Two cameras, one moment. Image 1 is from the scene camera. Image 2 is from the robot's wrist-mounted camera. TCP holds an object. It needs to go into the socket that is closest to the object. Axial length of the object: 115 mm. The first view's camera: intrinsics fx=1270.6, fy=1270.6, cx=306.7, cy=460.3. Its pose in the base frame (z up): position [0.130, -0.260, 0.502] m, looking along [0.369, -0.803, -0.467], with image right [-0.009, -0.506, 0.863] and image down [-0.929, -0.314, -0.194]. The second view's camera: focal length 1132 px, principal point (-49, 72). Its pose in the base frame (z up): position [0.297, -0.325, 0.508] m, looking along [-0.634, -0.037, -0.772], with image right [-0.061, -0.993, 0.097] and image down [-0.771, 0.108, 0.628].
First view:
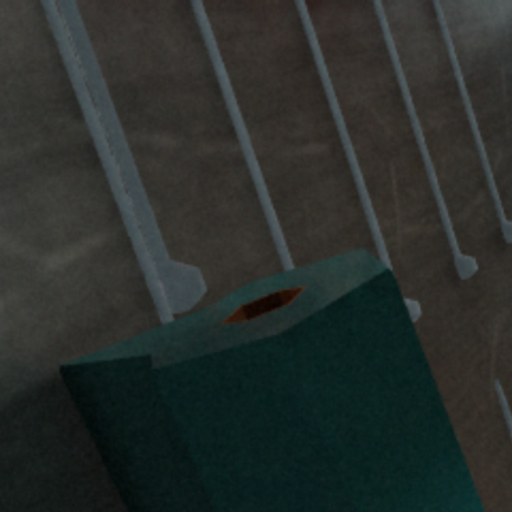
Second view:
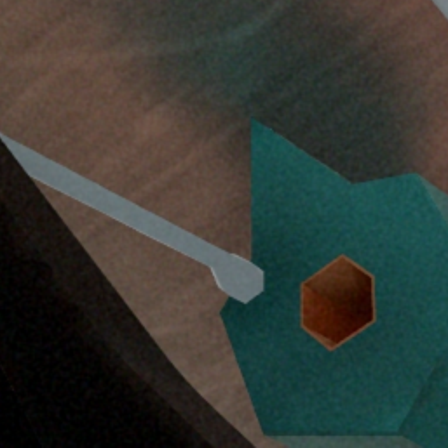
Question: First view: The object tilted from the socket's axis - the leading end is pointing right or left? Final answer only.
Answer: Left

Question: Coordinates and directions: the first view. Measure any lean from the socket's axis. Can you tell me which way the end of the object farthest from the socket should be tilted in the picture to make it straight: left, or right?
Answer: Left

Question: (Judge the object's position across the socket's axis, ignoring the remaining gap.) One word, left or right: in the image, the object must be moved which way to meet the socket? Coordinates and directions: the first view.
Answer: right

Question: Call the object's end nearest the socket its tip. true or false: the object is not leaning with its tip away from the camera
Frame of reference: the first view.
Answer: false

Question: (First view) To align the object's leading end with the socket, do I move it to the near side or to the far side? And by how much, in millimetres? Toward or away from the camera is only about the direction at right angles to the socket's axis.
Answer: 3.1 mm to the far side

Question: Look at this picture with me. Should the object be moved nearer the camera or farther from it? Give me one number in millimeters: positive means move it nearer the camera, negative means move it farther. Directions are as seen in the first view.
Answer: -3.1 mm
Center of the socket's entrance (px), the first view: (263, 305)
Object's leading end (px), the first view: (190, 307)
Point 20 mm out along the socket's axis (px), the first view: (192, 137)
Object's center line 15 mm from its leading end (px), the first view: (142, 176)
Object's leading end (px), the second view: (254, 286)
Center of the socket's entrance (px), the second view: (336, 301)
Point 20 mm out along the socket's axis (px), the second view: (213, 228)
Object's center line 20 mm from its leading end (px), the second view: (134, 225)
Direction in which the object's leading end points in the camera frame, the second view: [0.75, 0.41, 0.52]
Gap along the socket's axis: 3.6 mm
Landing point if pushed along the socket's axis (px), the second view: (275, 298)
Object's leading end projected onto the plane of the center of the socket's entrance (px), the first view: (203, 337)

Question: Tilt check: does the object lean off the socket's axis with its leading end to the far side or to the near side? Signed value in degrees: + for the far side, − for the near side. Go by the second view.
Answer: 4
